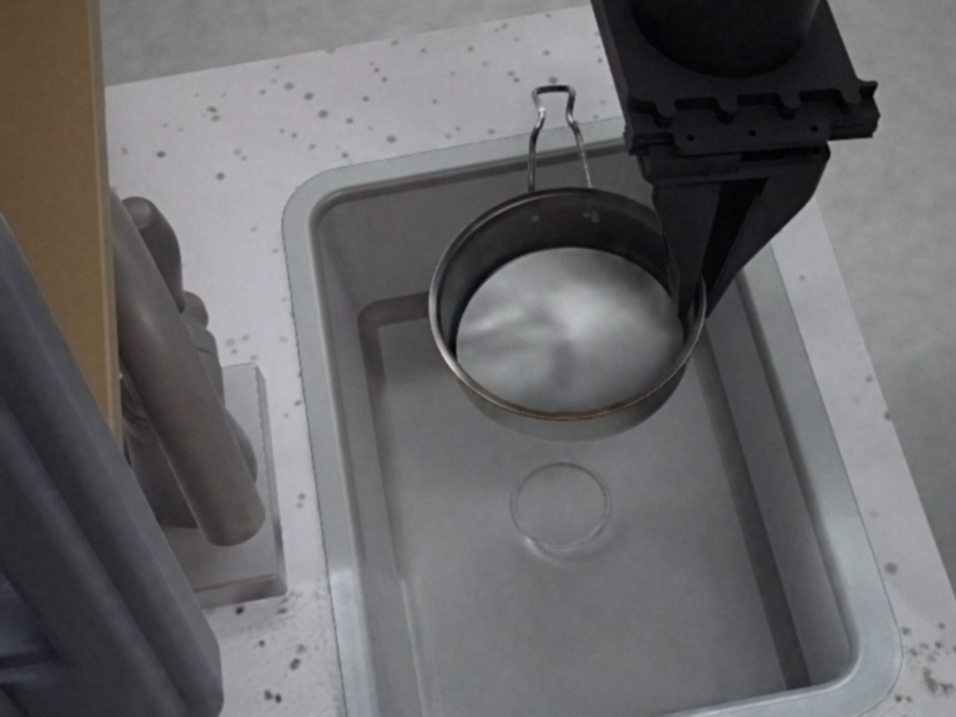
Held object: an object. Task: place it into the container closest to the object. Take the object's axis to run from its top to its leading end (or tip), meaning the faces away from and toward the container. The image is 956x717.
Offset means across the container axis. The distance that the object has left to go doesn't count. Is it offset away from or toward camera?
Away
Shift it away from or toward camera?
Toward
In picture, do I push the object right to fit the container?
No
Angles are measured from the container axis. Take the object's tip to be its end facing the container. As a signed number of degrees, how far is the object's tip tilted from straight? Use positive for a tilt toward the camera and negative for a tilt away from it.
-2°
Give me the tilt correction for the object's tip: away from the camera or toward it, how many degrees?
Toward the camera, 2°
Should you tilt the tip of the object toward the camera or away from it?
toward
